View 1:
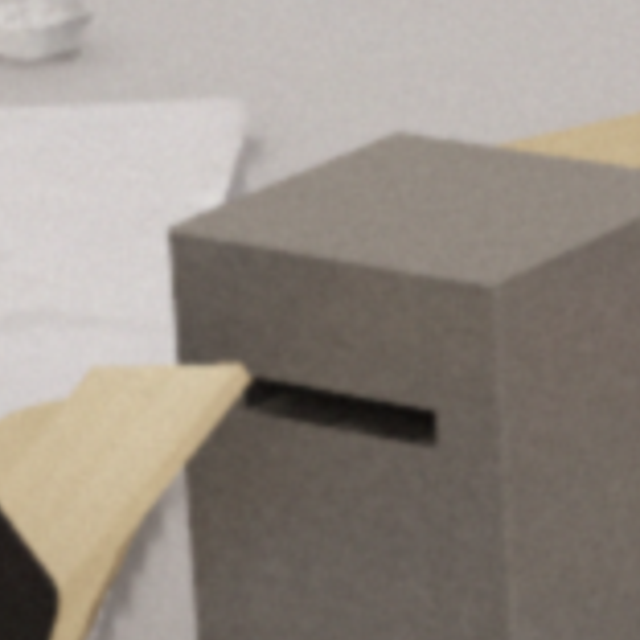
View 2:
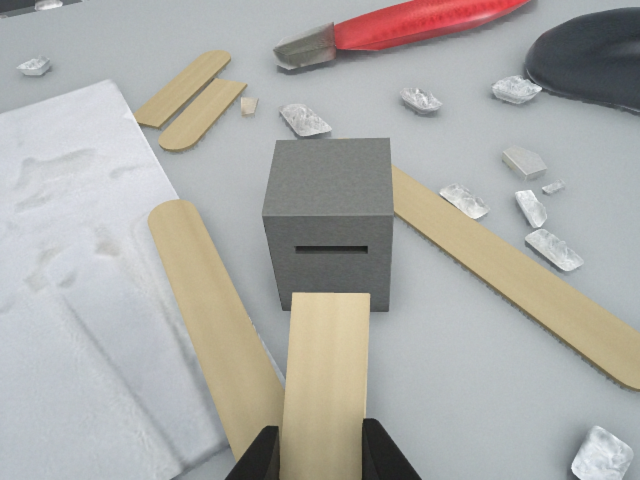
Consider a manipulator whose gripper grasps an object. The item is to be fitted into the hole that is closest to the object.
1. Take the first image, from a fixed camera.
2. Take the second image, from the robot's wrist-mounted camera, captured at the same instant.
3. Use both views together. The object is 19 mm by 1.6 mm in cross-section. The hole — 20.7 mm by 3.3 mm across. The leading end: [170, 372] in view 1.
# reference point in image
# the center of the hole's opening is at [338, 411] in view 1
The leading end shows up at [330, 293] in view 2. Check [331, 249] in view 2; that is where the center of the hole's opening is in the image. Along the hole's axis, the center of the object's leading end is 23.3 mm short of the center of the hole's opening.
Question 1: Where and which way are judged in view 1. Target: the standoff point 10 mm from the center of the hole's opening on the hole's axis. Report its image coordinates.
[266, 445]
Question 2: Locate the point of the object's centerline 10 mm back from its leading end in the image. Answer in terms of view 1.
[101, 459]
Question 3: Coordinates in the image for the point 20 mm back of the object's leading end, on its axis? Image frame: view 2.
[325, 380]
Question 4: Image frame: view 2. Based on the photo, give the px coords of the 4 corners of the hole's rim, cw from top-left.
[294, 246], [367, 245], [367, 253], [295, 253]
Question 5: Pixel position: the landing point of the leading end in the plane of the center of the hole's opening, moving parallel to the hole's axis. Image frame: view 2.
[334, 223]
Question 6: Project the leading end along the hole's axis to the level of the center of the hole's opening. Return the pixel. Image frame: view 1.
[345, 294]
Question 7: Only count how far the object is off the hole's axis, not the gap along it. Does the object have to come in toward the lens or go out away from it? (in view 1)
out
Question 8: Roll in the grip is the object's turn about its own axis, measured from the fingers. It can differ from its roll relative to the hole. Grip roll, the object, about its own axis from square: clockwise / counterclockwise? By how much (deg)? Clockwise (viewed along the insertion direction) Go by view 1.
20° counterclockwise
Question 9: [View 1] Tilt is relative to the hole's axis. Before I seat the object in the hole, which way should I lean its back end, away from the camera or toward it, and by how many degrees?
Toward the camera, by 16 degrees.
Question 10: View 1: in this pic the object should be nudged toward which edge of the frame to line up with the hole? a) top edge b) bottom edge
b
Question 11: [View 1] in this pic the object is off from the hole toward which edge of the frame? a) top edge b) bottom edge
a
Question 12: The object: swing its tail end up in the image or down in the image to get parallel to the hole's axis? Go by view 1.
Up
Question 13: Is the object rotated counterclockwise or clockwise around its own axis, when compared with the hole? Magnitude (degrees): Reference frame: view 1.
14° counterclockwise
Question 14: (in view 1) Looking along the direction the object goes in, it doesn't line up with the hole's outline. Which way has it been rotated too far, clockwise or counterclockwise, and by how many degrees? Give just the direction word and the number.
counterclockwise 14
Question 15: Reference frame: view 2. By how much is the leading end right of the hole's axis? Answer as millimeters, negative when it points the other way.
0.5
